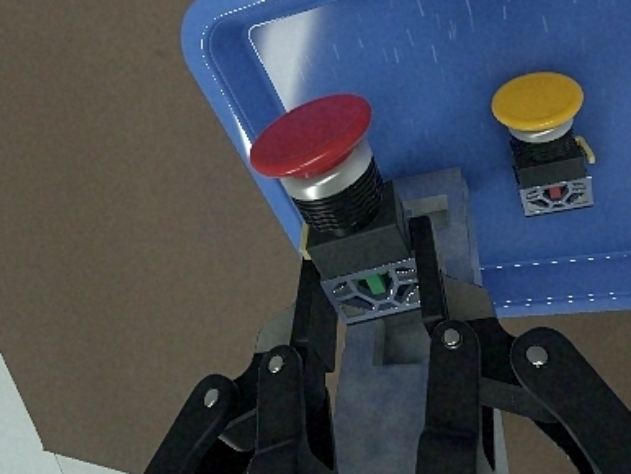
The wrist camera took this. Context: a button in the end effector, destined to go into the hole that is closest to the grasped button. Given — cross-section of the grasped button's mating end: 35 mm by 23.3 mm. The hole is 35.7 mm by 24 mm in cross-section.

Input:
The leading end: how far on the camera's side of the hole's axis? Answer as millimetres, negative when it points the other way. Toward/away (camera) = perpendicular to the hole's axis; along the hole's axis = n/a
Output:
2.8

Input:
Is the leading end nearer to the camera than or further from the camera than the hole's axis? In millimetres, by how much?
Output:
2.8 mm nearer

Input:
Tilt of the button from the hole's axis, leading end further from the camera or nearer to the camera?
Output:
Nearer

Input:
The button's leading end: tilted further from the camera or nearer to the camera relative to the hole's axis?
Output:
Nearer

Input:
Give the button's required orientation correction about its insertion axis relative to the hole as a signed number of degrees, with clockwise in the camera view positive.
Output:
8°

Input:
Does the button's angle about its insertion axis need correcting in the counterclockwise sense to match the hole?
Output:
No.

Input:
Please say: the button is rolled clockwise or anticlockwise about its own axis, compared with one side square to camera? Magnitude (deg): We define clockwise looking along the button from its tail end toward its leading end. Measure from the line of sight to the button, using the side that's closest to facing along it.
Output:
19° clockwise

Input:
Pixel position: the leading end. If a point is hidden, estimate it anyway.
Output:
[390, 291]

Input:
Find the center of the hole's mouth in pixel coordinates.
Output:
[414, 334]

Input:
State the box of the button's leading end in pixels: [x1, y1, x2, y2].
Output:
[346, 258, 440, 328]

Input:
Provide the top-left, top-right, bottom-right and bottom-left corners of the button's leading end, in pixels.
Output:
[348, 279], [431, 258], [440, 306], [346, 328]

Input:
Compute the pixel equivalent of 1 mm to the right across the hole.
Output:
2.4

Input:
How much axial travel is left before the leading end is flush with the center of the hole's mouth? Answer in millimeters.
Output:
33.1 mm

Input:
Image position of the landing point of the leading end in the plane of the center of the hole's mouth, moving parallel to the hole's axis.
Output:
[417, 340]
